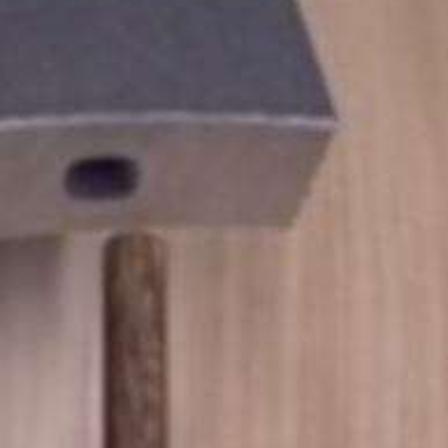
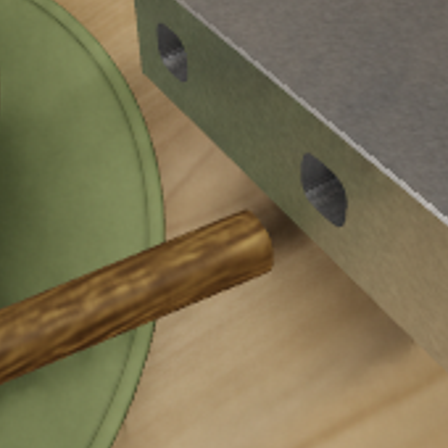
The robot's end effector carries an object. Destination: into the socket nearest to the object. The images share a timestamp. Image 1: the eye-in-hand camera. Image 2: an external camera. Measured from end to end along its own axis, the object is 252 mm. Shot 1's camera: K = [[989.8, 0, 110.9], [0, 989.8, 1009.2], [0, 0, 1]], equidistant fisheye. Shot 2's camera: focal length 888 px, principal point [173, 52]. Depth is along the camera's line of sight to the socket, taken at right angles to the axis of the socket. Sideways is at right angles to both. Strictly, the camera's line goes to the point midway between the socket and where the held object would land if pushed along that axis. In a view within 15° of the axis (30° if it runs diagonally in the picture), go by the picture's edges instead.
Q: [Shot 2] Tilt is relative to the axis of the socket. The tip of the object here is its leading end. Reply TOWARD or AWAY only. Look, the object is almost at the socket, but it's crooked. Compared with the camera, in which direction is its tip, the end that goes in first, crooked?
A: TOWARD

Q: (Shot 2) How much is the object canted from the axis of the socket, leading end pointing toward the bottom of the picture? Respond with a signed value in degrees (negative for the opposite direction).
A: +6

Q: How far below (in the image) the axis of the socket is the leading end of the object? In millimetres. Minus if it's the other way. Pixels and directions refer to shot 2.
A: +2

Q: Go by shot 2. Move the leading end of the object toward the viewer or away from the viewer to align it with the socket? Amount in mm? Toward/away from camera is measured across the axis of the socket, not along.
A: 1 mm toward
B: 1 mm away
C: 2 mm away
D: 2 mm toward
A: C

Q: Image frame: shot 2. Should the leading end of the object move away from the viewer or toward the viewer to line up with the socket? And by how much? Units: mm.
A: Away, 2 mm
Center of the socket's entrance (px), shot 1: [102, 179]
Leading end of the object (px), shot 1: [133, 246]
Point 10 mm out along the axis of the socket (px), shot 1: [112, 238]
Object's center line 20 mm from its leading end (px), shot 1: [134, 383]
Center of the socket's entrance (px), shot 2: [323, 190]
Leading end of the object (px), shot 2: [261, 238]
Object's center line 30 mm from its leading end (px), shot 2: [33, 332]
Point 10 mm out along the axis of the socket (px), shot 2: [262, 223]
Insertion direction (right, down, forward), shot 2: [0.85, -0.36, 0.39]
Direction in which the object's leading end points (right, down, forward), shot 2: [0.91, -0.30, 0.30]
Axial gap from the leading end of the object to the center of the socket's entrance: 12 mm
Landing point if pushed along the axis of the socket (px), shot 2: [334, 198]
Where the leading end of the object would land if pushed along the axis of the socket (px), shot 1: [121, 176]

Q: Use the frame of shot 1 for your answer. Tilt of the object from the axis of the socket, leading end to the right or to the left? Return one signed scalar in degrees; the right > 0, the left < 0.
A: +7
